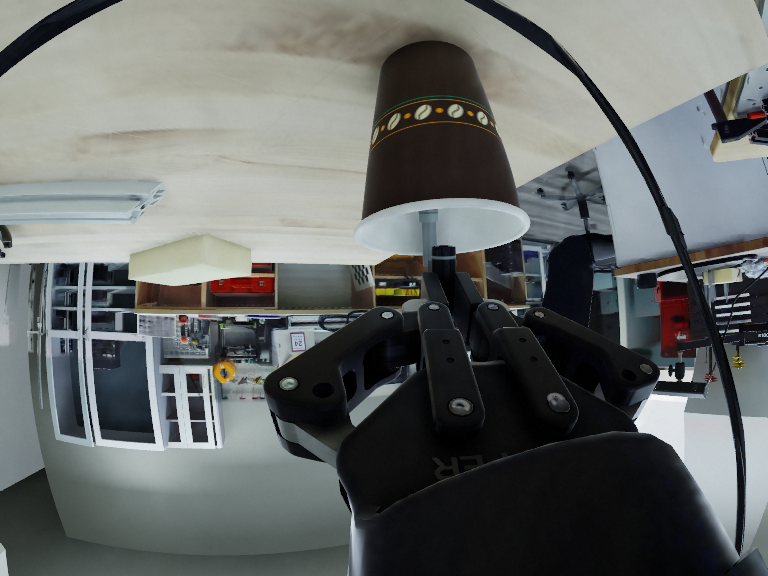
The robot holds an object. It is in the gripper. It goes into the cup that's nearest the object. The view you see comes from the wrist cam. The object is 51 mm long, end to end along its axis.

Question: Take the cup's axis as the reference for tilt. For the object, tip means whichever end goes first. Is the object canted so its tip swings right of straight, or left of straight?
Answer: Right
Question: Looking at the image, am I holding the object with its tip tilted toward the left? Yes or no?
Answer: No
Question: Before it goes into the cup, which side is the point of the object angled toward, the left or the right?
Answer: It's angled toward the right.
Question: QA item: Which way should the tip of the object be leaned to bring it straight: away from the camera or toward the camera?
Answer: The tip should be leaned 18° away from the camera.
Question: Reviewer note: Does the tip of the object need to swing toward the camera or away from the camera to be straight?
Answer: The tip needs to swing 18° away from the camera.
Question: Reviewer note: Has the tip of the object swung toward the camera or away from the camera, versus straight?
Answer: The tip has swung 18° toward the camera.
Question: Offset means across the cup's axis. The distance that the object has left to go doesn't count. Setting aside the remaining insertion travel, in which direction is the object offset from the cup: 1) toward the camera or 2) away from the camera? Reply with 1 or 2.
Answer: 2
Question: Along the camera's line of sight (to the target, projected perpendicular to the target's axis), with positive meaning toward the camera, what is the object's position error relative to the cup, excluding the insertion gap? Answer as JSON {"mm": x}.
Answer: {"mm": -4.4}
